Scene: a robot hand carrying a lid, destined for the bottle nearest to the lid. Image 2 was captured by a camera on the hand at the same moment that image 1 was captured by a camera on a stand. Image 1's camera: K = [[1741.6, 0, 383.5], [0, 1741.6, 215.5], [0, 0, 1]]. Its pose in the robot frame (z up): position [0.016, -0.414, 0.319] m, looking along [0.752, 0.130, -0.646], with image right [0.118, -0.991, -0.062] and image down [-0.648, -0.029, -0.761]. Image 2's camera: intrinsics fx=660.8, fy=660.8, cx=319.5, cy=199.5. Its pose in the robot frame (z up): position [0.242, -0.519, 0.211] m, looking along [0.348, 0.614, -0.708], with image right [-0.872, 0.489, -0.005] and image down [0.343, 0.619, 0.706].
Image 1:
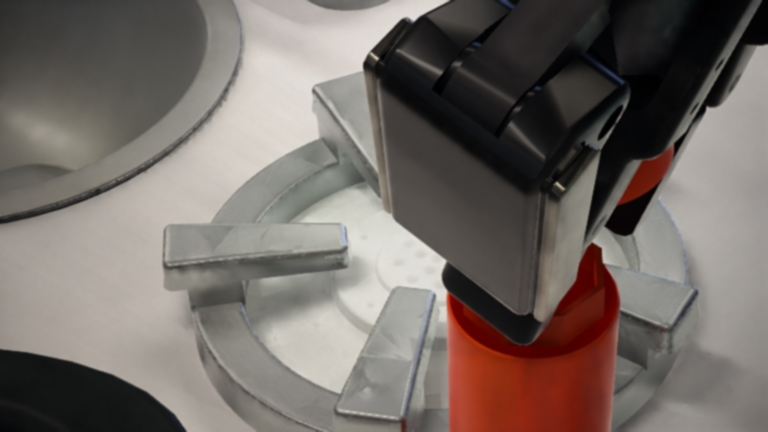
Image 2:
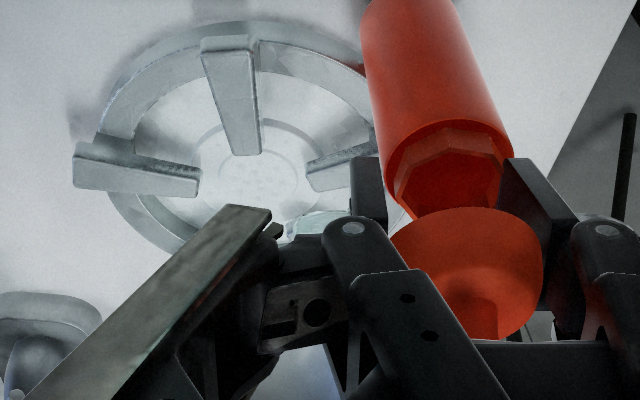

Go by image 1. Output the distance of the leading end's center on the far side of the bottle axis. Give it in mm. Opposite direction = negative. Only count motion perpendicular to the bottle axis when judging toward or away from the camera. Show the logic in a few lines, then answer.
Image 1: leading end at (576, 148), bottle at (532, 268)
Image 2: leading end at (456, 263), bottle at (452, 190)
Let g be the gap along the axis, d the offset away from image 1's camera, and s the offset to the right in image 1
s ≈ 8.3 mm
In image 1 it looks 22.0 mm out along the axis: 0.74 g + 0.67 d - 0.01 s = 22.0
In image 2 it looks -2.1 mm across the axis (right is positive): -0.96 d - 0.27 s = -2.1
Solving: g = 30.0 mm, d = -0.1 mm
Final answer: -0.1

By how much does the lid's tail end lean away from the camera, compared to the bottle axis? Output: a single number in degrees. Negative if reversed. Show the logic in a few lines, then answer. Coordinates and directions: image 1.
Leading end at (576, 148)
10 mm back along its center line: (577, 105)
If it were straight, that would be at (577, 105)
The difference has a component of 0.4 px towards the camera
At about 3.32 px/mm, that's 0.4 / 3.32 = 0.1 mm
Its tail end leans asin(0.1 / 10) = 1° that way, so its leading end points away from the camera
Final answer: -1

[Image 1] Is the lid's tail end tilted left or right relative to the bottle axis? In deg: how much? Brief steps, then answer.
Leading end at (576, 148)
10 mm back along its center line: (577, 105)
If it were straight, that would be at (577, 105)
The difference has a component of 0.1 px right
At about 5.56 px/mm, that's 0.1 / 5.56 = 0.0 mm
Its tail end leans asin(0.0 / 10) = 0° that way
Final answer: 0 degrees
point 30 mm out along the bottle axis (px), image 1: (531, 148)
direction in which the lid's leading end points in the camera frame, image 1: [0.06, 0.75, 0.66]
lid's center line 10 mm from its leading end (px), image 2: (464, 300)
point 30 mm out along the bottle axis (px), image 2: (470, 283)
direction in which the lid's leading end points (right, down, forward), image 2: [-0.01, -0.70, 0.71]
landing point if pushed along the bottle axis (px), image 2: (439, 170)
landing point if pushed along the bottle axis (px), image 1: (575, 268)

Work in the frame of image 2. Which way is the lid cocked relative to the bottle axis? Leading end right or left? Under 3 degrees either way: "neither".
neither
